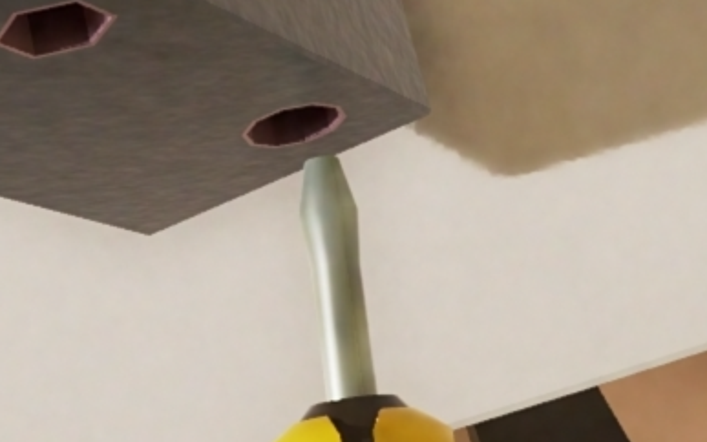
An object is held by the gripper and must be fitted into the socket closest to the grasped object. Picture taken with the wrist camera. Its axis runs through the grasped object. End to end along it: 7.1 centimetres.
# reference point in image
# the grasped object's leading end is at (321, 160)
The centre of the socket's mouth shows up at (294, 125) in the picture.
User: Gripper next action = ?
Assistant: Swing the object's rear end 6° right and 5° toward the camera, pivoting on its leading end. Shift the object 2 mm left. Then push it straight in.
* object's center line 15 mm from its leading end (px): (343, 322)
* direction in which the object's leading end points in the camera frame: [-0.13, -0.97, 0.22]
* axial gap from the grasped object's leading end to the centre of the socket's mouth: 4 mm
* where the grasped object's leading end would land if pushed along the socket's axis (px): (312, 122)
